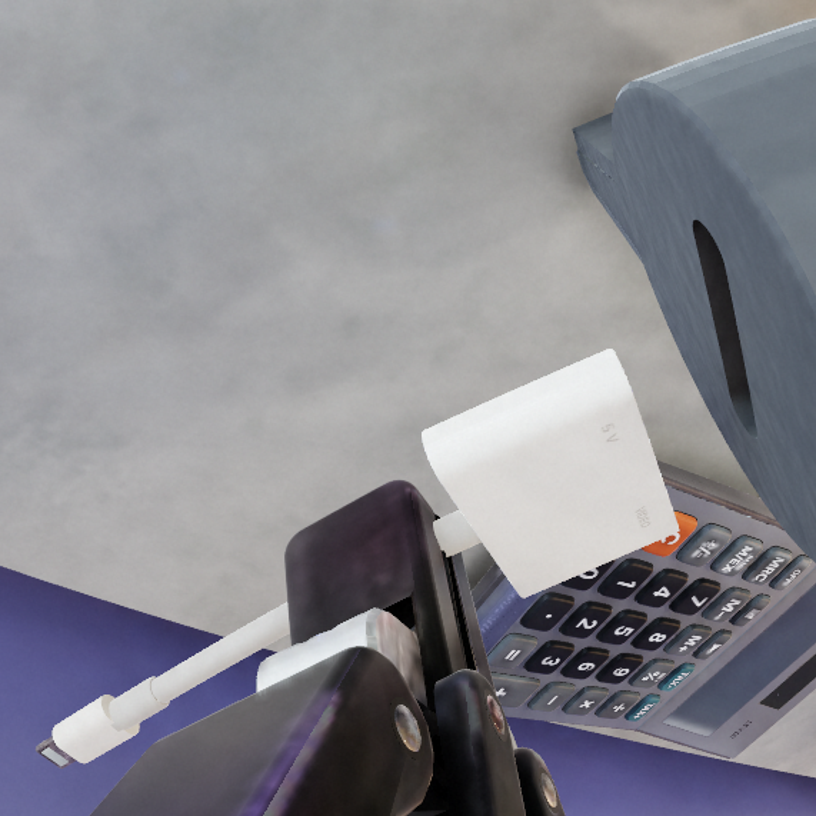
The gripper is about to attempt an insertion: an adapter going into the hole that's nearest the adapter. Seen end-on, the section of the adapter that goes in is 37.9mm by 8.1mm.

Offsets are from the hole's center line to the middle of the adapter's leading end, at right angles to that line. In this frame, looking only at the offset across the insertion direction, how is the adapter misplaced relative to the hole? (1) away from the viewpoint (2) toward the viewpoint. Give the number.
1

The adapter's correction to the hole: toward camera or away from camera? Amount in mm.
Toward camera, 3.3 mm.

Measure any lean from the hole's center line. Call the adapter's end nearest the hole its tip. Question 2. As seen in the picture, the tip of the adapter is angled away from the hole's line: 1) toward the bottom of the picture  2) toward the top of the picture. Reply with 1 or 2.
1

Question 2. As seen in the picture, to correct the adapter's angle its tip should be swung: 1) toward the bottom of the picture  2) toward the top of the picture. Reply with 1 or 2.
2

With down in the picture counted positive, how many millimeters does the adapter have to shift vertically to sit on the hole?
-9.0 mm

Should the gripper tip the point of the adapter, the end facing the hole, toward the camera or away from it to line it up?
Away from it

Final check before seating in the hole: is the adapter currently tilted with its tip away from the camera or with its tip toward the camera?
It is tilted with its tip 3° toward the camera.

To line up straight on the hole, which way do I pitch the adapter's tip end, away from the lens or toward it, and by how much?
Away from the lens, 3°
